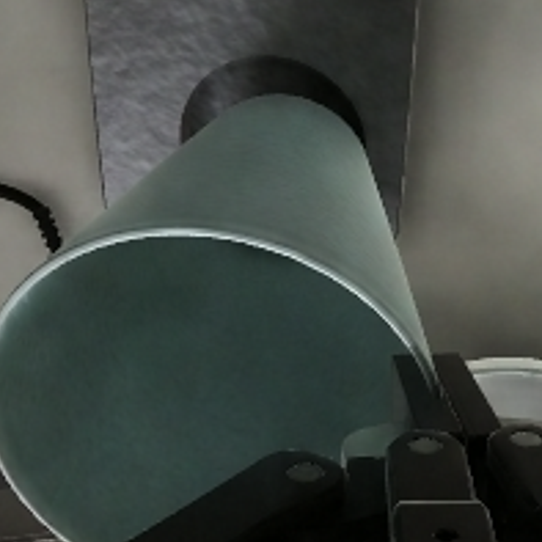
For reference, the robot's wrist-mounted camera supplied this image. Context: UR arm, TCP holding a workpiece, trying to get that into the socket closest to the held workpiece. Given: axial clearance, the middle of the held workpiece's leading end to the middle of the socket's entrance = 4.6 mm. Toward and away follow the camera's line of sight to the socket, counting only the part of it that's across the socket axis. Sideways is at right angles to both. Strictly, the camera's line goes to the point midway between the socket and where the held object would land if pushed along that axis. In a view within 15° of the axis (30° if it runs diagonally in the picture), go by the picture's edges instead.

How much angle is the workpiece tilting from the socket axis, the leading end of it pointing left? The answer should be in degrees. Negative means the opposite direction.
3

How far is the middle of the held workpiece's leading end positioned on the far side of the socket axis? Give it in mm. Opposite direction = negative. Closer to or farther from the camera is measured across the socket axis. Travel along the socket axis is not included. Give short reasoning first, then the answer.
Leading end at (280, 178), socket at (271, 145)
Gap along the axis ≈ 4.6 mm
Pushed straight in, it lands at (283, 171)
Its miss has a component of 18.2 px away from the camera
Scale that way ≈ 2.77 px/mm
Offset = 18.2 / 2.77 = 6.6 mm
Answer: 6.6

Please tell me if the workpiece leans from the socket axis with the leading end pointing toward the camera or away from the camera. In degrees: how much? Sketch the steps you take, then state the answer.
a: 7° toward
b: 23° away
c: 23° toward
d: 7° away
Leading end at (280, 178)
50 mm back along its center line: (259, 249)
If it were straight, that would be at (242, 264)
The difference has a component of 19.3 px toward the camera
At about 3.1 px/mm, that's 19.3 / 3.1 = 6.2 mm
Its rear end leans asin(6.2 / 50) = 7° that way, so its leading end points away from the camera
Answer: d

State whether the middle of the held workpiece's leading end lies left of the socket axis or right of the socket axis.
Right

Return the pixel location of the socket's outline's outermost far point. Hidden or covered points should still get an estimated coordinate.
(237, 217)

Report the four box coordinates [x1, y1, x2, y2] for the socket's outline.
[179, 55, 365, 227]

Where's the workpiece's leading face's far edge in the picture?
(247, 248)

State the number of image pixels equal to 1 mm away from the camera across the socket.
2.8

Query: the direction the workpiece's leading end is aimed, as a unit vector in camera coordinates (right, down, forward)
[0.10, -0.50, 0.86]
